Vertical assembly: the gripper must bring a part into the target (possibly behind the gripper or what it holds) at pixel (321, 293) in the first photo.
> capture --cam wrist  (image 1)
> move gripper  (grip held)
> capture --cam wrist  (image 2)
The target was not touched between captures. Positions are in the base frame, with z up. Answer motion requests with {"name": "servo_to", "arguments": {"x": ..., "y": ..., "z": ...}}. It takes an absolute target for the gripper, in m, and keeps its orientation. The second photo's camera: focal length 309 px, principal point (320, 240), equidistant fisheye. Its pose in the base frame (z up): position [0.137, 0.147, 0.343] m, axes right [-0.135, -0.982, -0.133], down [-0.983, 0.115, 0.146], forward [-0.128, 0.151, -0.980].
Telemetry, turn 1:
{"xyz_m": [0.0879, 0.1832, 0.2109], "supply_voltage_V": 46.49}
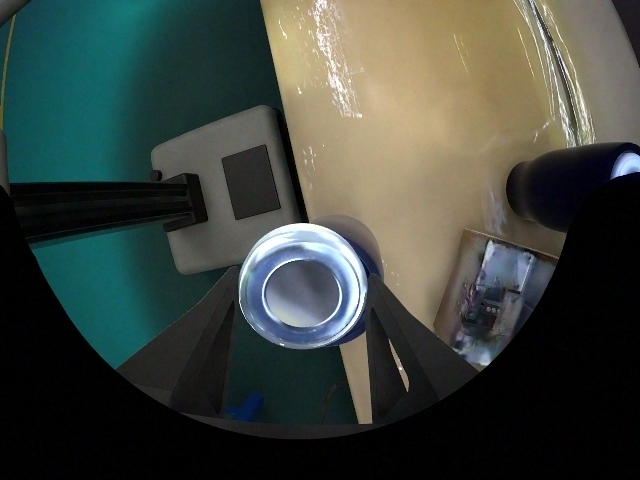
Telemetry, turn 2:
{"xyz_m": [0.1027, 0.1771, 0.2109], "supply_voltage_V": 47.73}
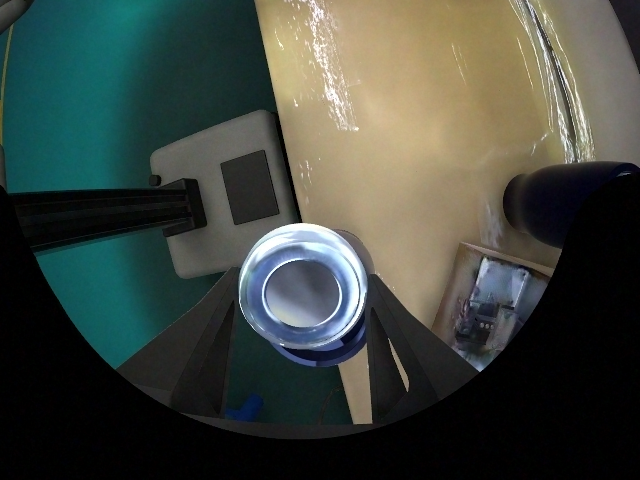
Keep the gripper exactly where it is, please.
{"name": "servo_to", "arguments": {"x": 0.1027, "y": 0.1771, "z": 0.2109}}
